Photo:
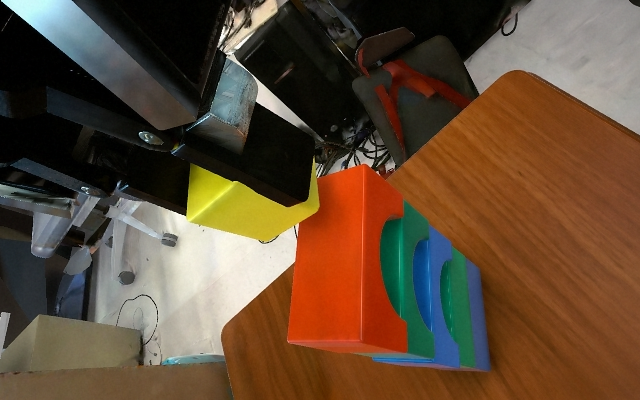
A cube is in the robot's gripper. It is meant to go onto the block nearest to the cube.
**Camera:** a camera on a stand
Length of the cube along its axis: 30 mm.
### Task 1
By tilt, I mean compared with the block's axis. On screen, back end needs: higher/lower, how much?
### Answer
Higher, 9°

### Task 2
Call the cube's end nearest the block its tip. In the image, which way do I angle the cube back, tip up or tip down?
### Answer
Tip down

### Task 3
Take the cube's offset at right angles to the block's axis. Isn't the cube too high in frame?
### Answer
Yes

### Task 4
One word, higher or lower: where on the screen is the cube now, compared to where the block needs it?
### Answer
higher

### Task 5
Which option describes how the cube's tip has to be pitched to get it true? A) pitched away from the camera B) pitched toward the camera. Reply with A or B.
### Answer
A

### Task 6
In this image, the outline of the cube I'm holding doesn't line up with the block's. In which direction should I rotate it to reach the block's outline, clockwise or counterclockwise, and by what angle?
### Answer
Clockwise, 9°.

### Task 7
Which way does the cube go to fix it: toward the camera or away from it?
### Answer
Toward the camera, 15 mm.

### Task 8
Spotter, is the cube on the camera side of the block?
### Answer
No
